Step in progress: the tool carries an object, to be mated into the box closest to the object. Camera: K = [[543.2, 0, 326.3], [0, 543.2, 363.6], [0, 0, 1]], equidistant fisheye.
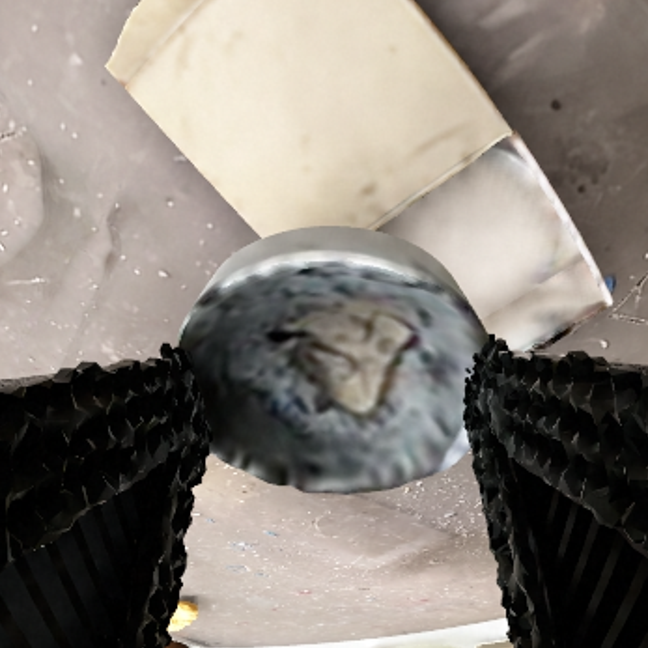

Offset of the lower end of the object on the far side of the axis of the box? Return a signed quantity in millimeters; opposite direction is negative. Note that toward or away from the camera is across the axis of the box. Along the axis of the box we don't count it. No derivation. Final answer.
-12.8

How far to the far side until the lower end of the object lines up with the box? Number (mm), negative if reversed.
12.8

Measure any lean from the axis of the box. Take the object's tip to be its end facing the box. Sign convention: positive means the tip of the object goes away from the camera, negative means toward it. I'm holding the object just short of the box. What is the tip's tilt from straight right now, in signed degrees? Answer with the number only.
6

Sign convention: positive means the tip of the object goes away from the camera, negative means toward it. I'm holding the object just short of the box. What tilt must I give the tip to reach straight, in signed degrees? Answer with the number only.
-6
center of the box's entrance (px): (471, 287)
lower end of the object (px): (339, 344)
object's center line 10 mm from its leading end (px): (339, 384)
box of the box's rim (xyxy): [305, 135, 611, 394]
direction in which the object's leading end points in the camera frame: [0.02, -0.65, 0.76]
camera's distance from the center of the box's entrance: 11.9 cm
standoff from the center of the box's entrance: 24.3 mm
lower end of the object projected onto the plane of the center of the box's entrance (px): (338, 260)
